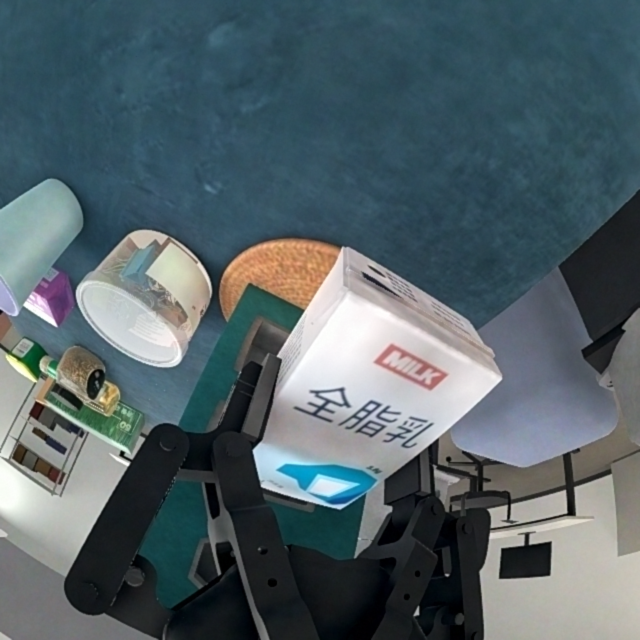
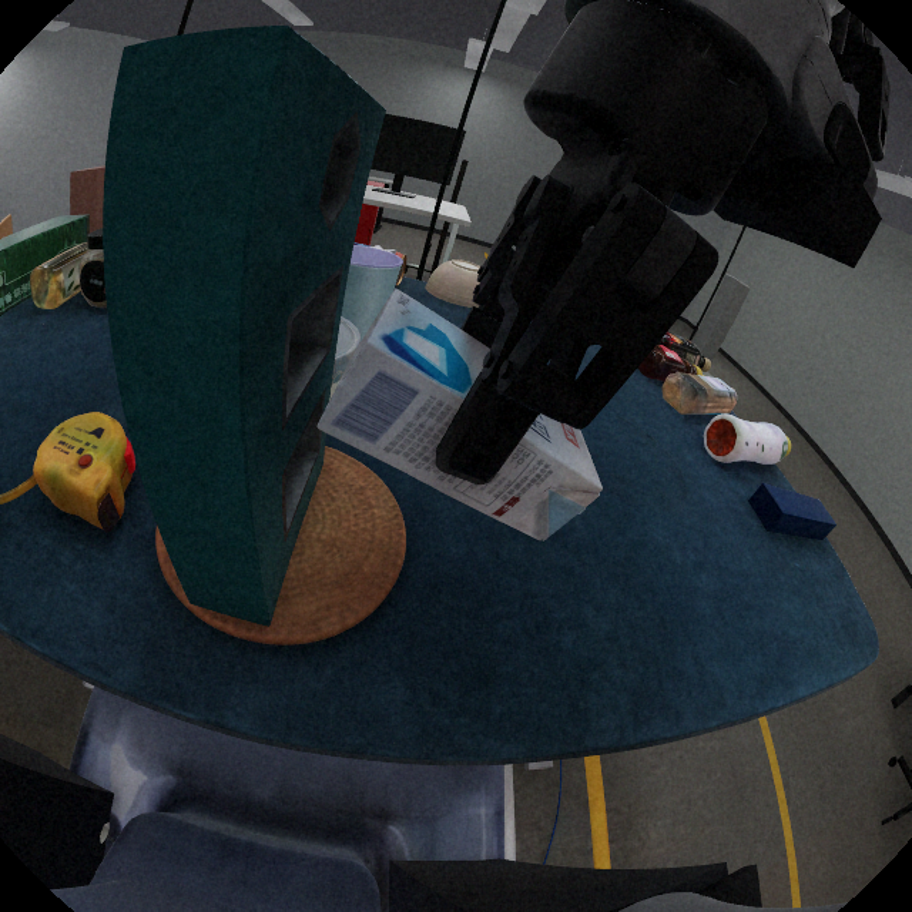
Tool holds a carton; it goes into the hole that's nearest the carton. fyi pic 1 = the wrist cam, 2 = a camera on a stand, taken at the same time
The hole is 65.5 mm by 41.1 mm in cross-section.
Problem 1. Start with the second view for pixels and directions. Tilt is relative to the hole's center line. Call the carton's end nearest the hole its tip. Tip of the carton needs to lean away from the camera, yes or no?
Yes
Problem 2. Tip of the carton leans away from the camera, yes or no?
No
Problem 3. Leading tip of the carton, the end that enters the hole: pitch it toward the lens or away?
Away
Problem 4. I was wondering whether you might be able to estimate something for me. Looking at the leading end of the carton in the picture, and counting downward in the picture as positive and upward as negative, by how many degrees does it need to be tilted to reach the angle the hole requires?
+18°
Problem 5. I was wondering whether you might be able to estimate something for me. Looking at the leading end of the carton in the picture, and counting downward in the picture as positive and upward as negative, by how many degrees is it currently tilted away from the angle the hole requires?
-18°
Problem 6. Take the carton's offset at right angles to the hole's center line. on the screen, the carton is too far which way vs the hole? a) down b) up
a
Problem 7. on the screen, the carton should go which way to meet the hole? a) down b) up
b
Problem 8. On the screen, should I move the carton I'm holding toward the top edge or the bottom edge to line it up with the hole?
top
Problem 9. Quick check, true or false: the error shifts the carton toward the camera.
True
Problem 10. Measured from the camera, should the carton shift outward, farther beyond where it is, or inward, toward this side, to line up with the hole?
Outward
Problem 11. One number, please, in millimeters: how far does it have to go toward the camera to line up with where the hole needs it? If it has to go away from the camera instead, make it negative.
-9 mm
